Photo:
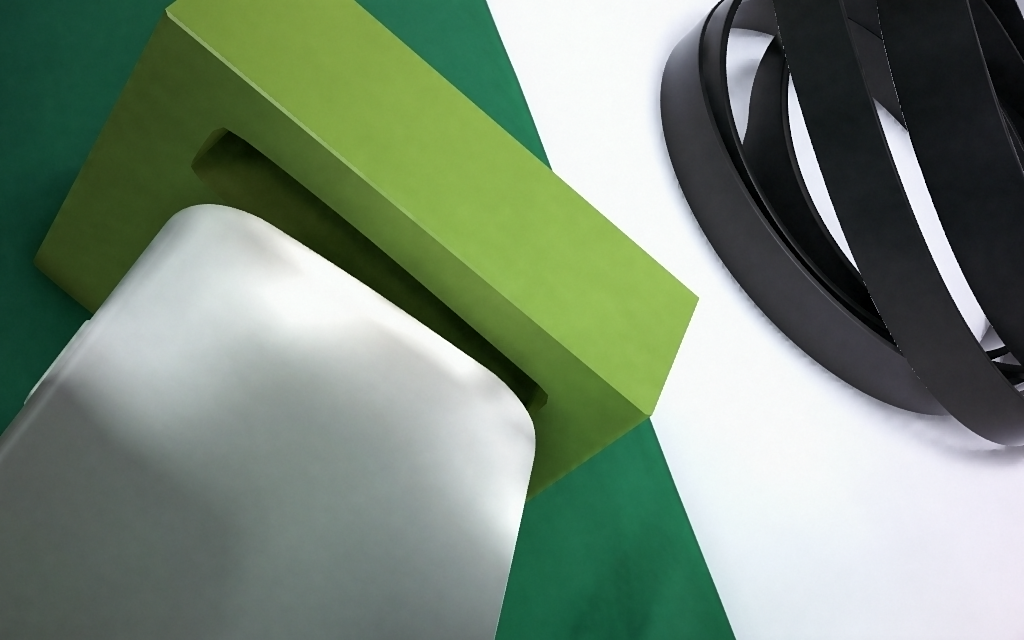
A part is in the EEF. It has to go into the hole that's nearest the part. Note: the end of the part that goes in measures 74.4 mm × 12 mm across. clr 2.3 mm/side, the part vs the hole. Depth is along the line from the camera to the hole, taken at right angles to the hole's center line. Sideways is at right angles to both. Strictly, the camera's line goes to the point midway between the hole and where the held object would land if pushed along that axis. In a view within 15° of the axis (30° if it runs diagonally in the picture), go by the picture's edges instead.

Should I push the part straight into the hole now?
No. Tilt the part's back end 8° left and 10° farther from the camera, pivoting on its leading end. Move the part 2.3 mm left and 2.5 mm farther from the camera. Then slide it straight in.
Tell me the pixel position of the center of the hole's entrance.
(372, 283)
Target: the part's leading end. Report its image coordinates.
(367, 311)
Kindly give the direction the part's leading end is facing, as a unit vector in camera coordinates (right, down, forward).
[0.15, -0.57, 0.80]
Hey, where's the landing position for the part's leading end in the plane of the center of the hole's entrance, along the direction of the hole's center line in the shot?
(388, 283)
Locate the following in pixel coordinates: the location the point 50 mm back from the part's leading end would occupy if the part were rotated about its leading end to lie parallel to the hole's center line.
(220, 512)
